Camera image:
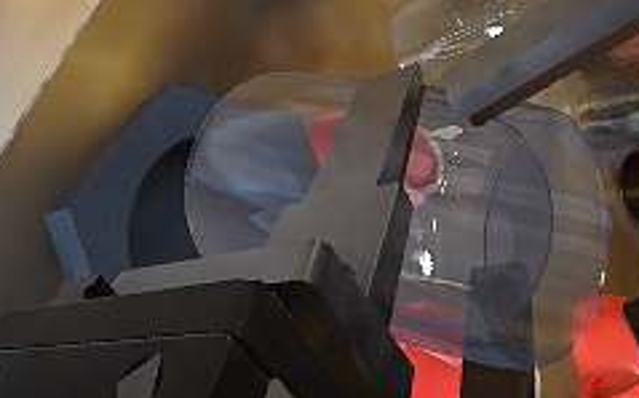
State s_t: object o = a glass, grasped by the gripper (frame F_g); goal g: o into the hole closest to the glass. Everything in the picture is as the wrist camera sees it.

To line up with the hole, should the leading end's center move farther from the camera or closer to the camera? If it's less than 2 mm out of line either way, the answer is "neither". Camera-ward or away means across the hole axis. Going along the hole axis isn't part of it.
closer

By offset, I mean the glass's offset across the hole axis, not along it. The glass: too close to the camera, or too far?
Too far
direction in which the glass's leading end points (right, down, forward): [-0.60, 0.04, 0.80]
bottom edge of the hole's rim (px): (238, 337)

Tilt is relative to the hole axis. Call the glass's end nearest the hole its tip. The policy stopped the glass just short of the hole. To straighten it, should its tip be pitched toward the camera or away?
Its tip should be pitched away from the camera.

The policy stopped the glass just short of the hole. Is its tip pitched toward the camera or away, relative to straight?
Its tip is pitched toward the camera.
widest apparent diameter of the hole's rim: 211 px
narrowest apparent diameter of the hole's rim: 181 px
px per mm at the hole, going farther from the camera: 2.3
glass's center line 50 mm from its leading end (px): (379, 200)
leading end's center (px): (280, 180)
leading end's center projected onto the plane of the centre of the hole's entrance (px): (234, 189)
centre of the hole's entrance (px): (227, 229)
